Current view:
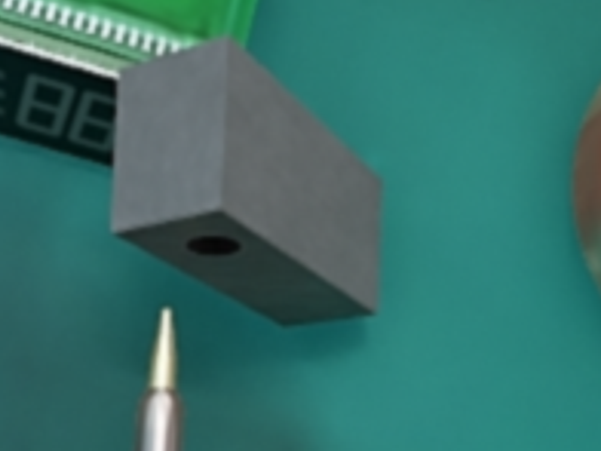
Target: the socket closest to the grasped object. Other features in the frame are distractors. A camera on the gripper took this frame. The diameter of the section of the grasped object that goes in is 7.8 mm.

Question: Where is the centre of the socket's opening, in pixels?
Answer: [213, 246]

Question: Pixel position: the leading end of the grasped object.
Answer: [166, 307]

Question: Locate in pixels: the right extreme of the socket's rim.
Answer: [241, 247]

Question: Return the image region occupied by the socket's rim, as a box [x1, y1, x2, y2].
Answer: [185, 235, 241, 255]

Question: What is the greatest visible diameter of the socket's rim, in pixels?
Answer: 56 px

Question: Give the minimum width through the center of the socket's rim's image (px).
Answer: 20 px

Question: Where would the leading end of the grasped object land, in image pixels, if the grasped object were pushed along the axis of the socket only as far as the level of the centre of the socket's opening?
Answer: [169, 245]

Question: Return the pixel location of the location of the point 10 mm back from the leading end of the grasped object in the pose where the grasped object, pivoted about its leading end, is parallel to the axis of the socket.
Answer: [164, 368]

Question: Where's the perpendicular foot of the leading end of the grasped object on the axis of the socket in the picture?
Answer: [210, 308]

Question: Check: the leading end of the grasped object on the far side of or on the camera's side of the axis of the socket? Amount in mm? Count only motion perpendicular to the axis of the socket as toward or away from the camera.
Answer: Far side, 0.3 mm
